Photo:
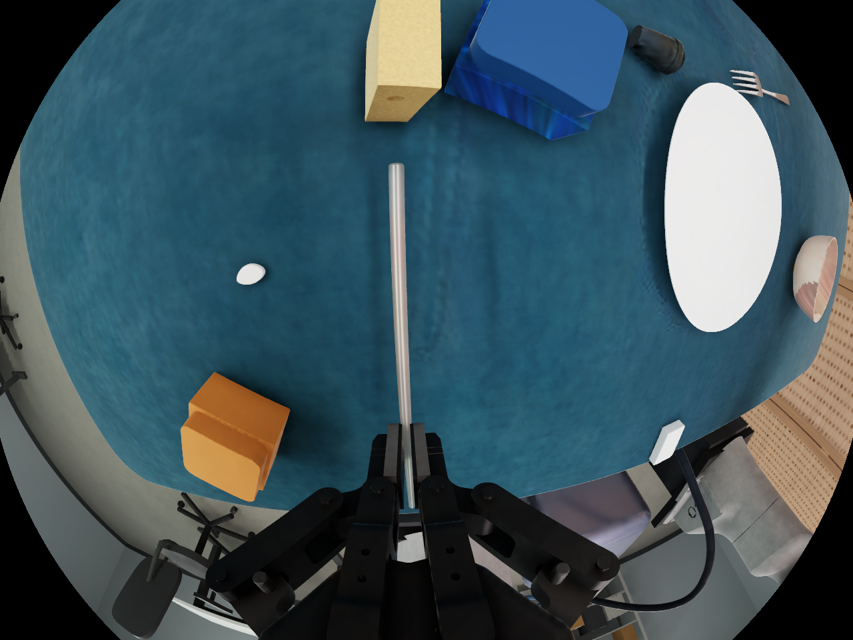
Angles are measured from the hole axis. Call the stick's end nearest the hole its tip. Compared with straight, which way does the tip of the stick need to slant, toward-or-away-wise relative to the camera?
Toward the camera
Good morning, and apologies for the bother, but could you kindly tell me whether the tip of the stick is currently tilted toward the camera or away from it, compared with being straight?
Away
